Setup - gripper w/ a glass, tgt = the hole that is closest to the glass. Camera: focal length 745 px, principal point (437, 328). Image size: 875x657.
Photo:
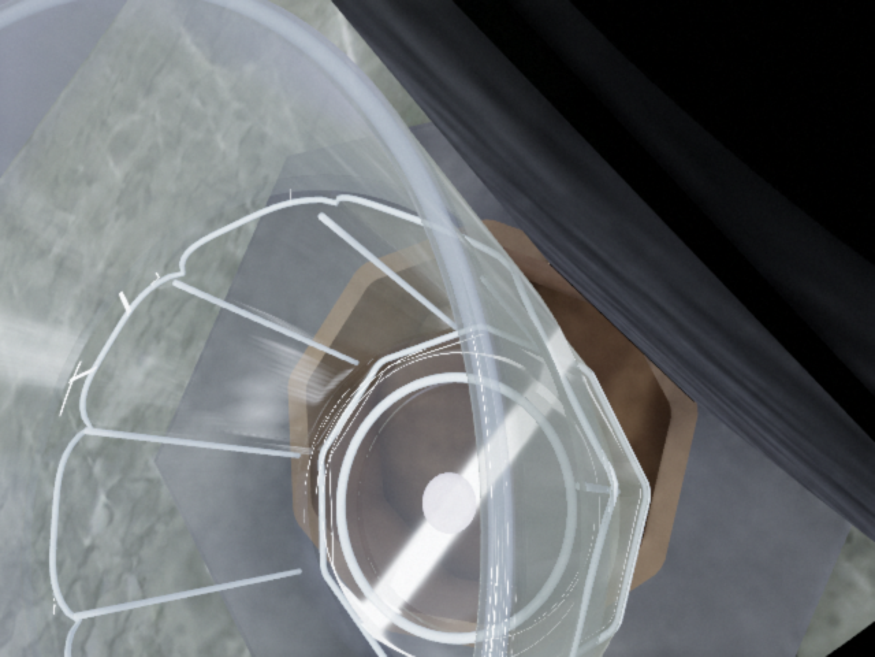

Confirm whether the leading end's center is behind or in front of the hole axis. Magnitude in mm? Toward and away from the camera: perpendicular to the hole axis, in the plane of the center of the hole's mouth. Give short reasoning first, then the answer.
Leading end at (467, 502), hole at (470, 429)
Gap along the axis ≈ 6.4 mm
Pushed straight in, it lands at (477, 500)
Its miss has a component of 1.5 px toward the viewer
Scale that way ≈ 5.14 px/mm
Offset = 1.5 / 5.14 = 0.3 mm
So: In front, 0.3 mm
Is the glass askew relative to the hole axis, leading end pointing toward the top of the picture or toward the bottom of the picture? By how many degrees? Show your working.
Leading end at (467, 502)
50 mm back along its center line: (299, 506)
If it were straight, that would be at (339, 532)
The difference has a component of 27.6 px toward the top of the picture
At about 8.87 px/mm, that's 27.6 / 8.87 = 3.1 mm
Its back end leans asin(3.1 / 50) = 4° that way, so its leading end points toward the bottom of the picture
So: Down, 4°
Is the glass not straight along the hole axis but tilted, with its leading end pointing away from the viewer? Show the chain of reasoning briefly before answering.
If it were straight, the glass would be seen about 18° from end-on
It's seen about 23° from end-on
Its back end leans 23 - 18 = 5° away from the viewer, so its leading end points toward the viewer
So: No
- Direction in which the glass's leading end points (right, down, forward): [0.43, 0.20, 0.88]
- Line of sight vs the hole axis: 17°
